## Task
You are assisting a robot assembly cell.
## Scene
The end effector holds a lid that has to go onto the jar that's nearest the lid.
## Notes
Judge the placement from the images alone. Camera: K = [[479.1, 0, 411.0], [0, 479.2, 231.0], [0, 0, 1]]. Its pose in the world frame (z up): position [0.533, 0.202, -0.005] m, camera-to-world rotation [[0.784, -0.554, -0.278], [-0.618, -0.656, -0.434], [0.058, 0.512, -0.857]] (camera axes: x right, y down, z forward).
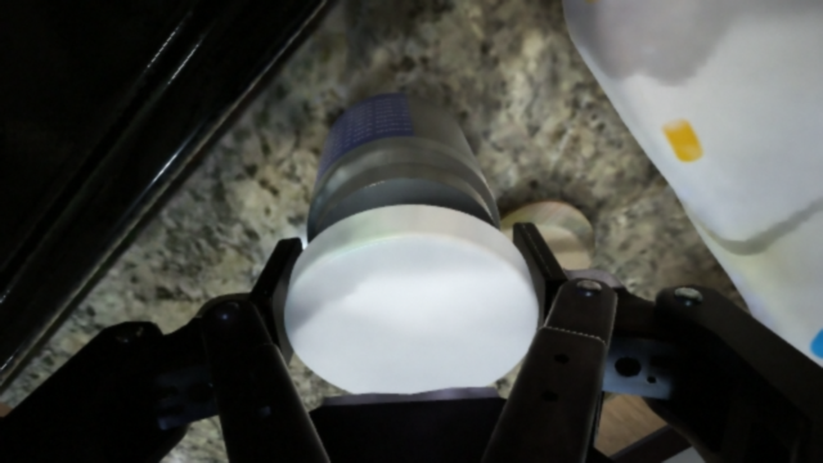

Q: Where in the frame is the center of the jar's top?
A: (407, 266)
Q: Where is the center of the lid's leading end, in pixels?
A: (411, 301)
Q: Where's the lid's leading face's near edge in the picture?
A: (401, 203)
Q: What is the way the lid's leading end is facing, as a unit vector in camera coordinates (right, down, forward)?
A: [-0.01, -0.63, 0.78]
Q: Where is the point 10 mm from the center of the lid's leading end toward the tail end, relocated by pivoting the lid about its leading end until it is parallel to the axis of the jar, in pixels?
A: (413, 326)
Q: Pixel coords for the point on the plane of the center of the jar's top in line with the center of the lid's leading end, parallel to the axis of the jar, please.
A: (408, 267)
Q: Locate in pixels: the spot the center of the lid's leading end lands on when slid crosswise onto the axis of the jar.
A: (410, 300)
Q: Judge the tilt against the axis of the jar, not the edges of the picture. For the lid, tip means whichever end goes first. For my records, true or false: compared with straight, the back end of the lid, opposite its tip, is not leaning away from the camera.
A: False
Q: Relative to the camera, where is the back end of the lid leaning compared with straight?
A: Away from the camera
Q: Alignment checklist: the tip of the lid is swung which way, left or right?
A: right
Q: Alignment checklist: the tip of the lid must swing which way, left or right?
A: left
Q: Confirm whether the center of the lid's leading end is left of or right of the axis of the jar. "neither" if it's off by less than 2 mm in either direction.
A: neither
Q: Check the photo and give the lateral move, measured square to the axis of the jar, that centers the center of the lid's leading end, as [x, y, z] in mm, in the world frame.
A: [0.1, 0.4, 0.0]
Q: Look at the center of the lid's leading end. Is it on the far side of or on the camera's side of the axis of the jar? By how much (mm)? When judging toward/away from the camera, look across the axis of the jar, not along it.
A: 0.4 mm to the far side
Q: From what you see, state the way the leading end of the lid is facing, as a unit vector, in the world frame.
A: [0.12, 0.08, -0.99]
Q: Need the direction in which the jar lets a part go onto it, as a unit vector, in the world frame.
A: [0.00, 0.00, -1.00]
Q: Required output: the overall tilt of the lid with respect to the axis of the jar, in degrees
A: 8
